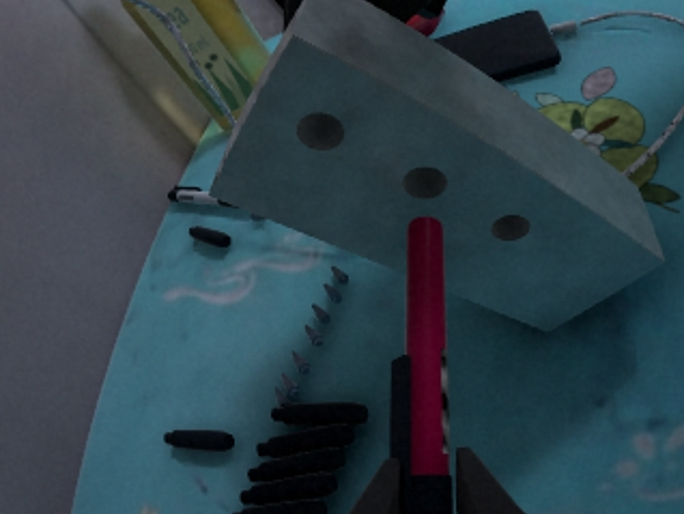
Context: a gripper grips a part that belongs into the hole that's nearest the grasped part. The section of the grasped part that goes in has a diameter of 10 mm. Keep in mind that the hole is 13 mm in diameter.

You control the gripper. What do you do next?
Swing the part's rear end 7° nearer to the camera, pivoting on its leading end. Move the part 4 mm nearer to the camera. Then push it straight in.
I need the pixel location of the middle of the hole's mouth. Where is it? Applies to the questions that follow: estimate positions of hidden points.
(424, 183)
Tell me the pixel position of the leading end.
(425, 226)
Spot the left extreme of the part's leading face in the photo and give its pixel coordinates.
(406, 226)
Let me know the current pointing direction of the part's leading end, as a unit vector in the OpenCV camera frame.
[-0.01, -0.89, 0.45]
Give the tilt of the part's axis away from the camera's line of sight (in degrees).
55°
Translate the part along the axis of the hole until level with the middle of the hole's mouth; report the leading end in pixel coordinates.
(424, 192)
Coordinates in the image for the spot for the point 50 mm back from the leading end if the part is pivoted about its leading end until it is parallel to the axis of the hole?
(427, 396)
